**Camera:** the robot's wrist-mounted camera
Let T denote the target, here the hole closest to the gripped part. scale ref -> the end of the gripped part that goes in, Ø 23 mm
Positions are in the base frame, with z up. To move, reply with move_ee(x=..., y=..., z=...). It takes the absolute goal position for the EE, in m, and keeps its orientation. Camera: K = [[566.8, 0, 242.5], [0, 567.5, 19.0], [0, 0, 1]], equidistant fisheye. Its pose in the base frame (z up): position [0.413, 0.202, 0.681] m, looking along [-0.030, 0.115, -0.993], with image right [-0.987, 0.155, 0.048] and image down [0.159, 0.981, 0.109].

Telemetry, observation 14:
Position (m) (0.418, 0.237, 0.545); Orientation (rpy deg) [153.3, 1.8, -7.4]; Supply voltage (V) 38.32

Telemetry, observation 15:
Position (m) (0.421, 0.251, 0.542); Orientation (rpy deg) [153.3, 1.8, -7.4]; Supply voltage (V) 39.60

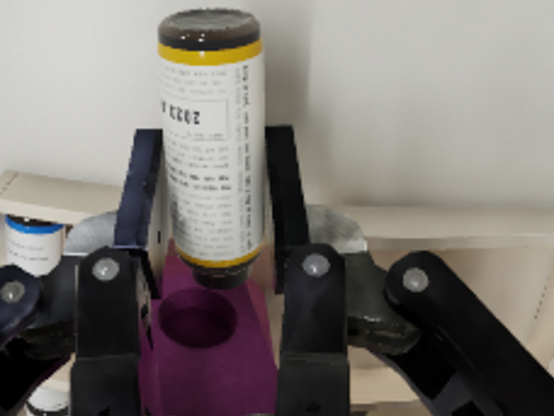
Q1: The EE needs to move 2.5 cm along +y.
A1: move_ee(x=0.421, y=0.276, z=0.542)
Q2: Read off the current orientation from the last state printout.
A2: [153.3, 1.8, -7.4]
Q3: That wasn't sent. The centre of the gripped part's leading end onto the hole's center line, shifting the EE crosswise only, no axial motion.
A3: move_ee(x=0.425, y=0.248, z=0.537)
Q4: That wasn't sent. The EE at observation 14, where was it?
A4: (0.418, 0.237, 0.545)
